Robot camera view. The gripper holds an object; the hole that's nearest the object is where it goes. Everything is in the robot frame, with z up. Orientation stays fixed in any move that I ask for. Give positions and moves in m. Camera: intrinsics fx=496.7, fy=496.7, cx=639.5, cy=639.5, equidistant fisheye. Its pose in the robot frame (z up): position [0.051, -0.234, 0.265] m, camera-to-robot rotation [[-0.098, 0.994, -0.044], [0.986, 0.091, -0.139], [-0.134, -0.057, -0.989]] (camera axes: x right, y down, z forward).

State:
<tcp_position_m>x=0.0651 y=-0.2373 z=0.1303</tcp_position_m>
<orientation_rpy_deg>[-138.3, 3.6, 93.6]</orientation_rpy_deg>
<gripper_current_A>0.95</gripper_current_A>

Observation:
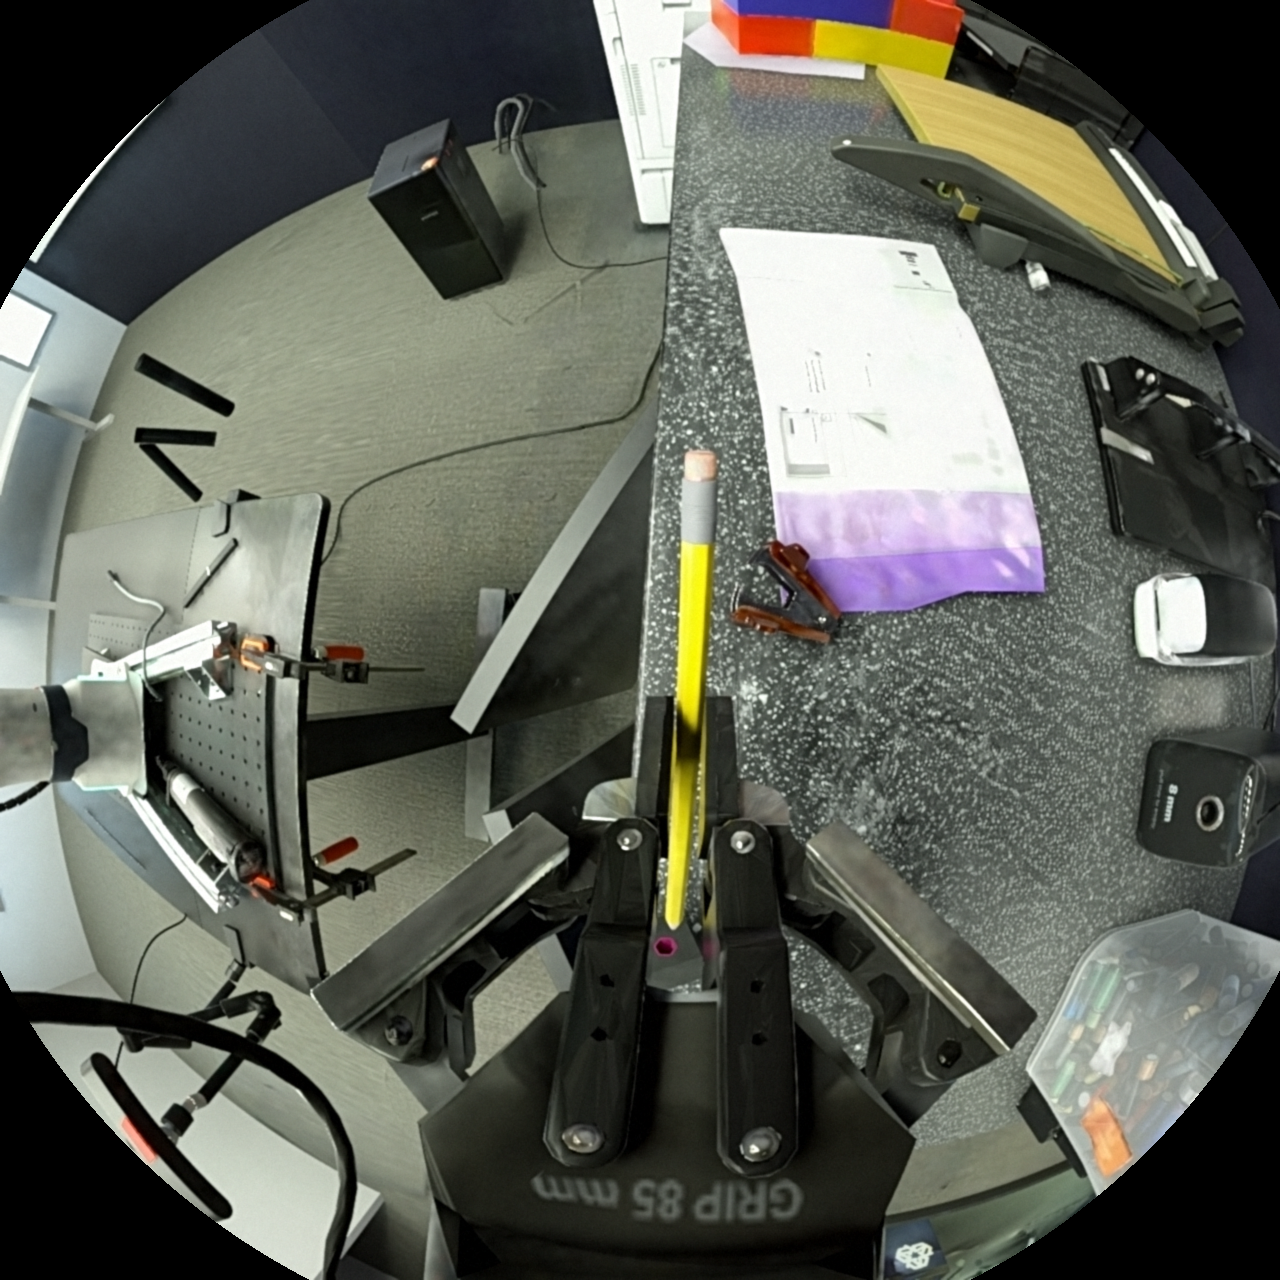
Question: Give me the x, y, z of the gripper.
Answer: x=0.0651 y=-0.2373 z=0.1303
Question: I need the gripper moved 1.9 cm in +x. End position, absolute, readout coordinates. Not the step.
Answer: x=0.0841 y=-0.2373 z=0.1303
